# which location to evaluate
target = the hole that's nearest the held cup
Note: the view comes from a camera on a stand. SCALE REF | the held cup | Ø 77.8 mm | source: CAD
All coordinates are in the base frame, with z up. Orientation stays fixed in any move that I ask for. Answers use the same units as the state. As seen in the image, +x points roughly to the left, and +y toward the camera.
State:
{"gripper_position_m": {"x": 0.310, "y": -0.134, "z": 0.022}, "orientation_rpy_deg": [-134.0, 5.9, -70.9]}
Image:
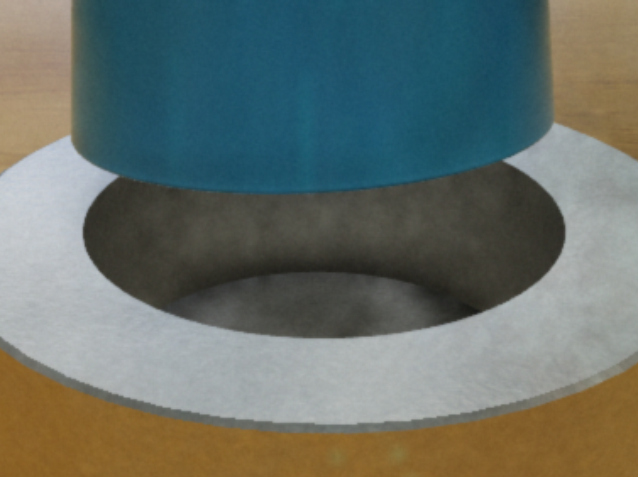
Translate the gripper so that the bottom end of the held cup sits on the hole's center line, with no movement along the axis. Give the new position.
{"x": 0.308, "y": -0.129, "z": 0.022}
